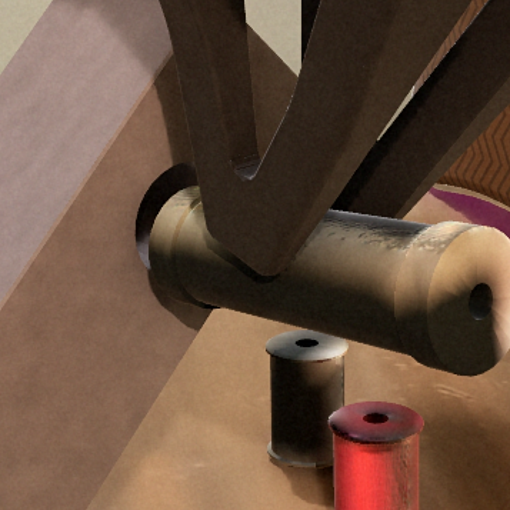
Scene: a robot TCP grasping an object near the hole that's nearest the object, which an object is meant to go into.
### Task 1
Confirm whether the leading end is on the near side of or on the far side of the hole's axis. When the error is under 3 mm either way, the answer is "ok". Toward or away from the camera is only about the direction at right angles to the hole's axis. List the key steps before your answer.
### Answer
Leading end at [193, 243], hole at [185, 221]
Gap along the axis ≈ 5.6 mm
Pushed straight in, it lands at [174, 236]
Its miss has a component of 5.8 px to the near side
Scale that way ≈ 4.49 px/mm
Offset = 5.8 / 4.49 = 1.3 mm
Final answer: ok
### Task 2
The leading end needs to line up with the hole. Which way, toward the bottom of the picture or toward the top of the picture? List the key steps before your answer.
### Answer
Leading end at [193, 243], hole at [185, 221]
Gap along the axis ≈ 5.6 mm
Pushed straight in, it lands at [174, 236]
Its miss has a component of 17.9 px toward the bottom of the picture
Scale that way ≈ 5.79 px/mm
Offset = 17.9 / 5.79 = 3.1 mm
Final answer: up
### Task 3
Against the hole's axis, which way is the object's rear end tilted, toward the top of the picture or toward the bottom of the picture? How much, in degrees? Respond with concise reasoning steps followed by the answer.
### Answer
Leading end at [193, 243]
50 mm back along its center line: [414, 288]
If it were straight, that would be at [405, 322]
The difference has a component of 34.8 px toward the top of the picture
At about 7.04 px/mm, that's 34.8 / 7.04 = 4.9 mm
Its rear end leans asin(4.9 / 50) = 6° that way, so its leading end points toward the bottom of the picture
Final answer: up, 6°
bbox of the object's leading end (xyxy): [146, 184, 238, 303]
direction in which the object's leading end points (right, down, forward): [-0.60, -0.07, 0.80]
